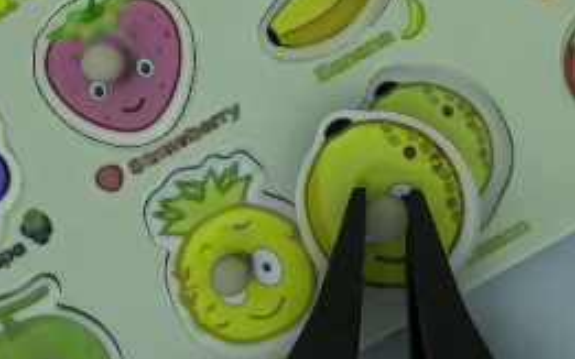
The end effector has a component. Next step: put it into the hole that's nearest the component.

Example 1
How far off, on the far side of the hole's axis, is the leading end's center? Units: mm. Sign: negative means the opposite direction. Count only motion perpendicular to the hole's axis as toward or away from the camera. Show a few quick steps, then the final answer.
Leading end at (386, 203), hole at (429, 152)
Gap along the axis ≈ 14.7 mm
Pushed straight in, it lands at (385, 187)
Its miss has a component of 23.2 px farther from the camera
Scale that way ≈ 3.22 px/mm
Offset = 23.2 / 3.22 = 7.2 mm
Answer: 7.2
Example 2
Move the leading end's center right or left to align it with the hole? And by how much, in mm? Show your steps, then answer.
Leading end at (386, 203), hole at (429, 152)
Gap along the axis ≈ 14.7 mm
Pushed straight in, it lands at (385, 187)
Its miss has a component of 51.5 px left
Scale that way ≈ 3.23 px/mm
Offset = 51.5 / 3.23 = 15.9 mm
Answer: right, 15.9 mm
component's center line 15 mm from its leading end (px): (387, 220)
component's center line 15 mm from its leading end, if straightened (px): (387, 224)
